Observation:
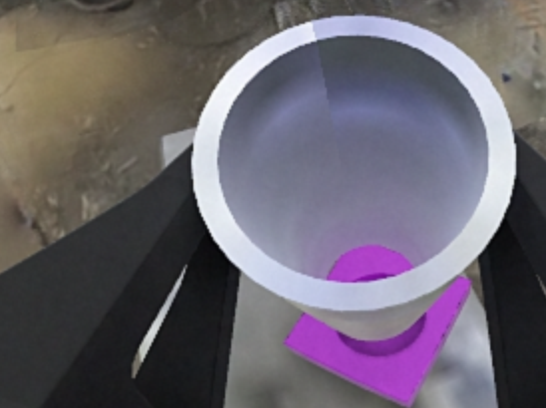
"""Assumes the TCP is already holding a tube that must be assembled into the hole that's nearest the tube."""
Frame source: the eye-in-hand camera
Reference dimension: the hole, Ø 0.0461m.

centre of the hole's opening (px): (379,314)
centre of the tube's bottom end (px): (371,288)
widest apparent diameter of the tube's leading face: 113 px
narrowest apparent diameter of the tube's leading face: 104 px
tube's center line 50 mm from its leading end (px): (369,271)
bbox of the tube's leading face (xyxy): [315, 236, 428, 340]
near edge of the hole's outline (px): (393,354)
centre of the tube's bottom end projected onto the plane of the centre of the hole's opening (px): (384,323)

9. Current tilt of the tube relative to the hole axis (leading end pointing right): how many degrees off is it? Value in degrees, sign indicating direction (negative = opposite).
-1.1

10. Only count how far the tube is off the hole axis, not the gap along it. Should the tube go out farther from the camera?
Yes

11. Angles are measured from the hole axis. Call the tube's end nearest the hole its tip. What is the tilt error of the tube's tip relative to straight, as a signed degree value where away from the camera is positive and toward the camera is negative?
+12.8°

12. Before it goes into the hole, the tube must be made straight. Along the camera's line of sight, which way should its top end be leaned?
Away from the camera
